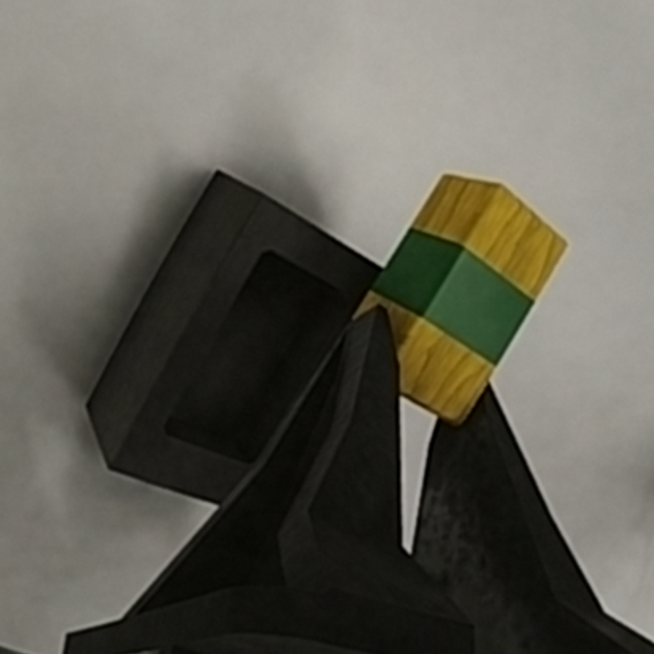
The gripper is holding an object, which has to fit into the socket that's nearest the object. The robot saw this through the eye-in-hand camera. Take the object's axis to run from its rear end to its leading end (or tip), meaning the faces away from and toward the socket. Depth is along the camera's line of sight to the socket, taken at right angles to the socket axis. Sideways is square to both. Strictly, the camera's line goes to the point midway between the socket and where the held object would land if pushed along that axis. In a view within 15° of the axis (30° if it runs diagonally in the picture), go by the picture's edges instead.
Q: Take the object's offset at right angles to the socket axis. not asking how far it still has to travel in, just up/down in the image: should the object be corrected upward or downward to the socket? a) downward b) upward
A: a
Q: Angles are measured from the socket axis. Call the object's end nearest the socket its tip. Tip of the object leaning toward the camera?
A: No
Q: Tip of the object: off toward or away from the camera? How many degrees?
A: Away, 6°
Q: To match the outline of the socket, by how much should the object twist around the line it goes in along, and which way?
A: Anticlockwise, 3°.
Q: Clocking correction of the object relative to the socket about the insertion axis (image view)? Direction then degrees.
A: CCW 3 deg
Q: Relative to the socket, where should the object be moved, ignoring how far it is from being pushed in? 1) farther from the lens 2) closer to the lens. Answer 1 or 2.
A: 2
